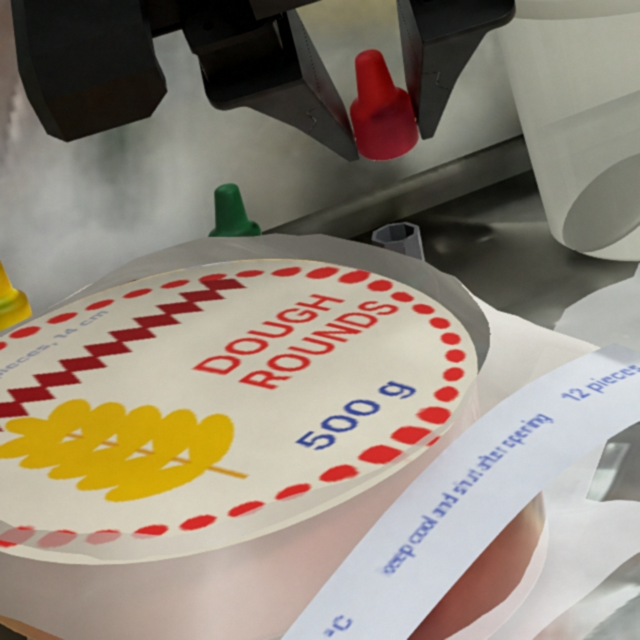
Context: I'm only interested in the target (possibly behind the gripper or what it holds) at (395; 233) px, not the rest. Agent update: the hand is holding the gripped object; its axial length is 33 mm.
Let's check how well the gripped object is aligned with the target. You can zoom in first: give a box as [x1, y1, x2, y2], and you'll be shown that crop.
[200, 0, 560, 360]
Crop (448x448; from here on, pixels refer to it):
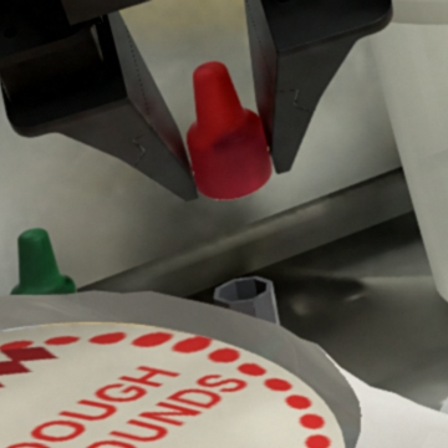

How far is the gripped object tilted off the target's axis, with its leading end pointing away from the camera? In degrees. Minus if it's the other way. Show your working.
If it were straight, the gripped object would be seen about 69° from end-on
It's seen about 61° from end-on
Its rear end leans 69 - 61 = 8° closer to the camera, so its leading end points farther from the camera
Answer: 8

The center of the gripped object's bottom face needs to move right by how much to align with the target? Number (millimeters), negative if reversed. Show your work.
Leading end at [235, 180], target at [242, 290]
Gap along the axis ≈ 34.7 mm
Pushed straight on, it lands at [256, 298]
Its miss has a component of 12.3 px right
Scale that way ≈ 3.68 px/mm
Offset = 12.3 / 3.68 = 3.3 mm
Answer: -3.3

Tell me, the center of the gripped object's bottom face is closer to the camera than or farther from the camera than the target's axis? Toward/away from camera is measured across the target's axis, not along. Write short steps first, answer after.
Leading end at [235, 180], target at [242, 290]
Gap along the axis ≈ 34.7 mm
Pushed straight on, it lands at [256, 298]
Its miss has a component of 10.7 px closer to the camera
Scale that way ≈ 1.52 px/mm
Offset = 10.7 / 1.52 = 7.0 mm
Answer: Closer

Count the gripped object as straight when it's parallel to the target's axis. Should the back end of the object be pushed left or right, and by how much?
Right, 5°

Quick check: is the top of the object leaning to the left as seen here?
Yes.
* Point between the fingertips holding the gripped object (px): [231, 178]
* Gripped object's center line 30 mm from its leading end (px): [207, 80]
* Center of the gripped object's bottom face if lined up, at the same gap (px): [221, 173]
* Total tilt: 9 deg
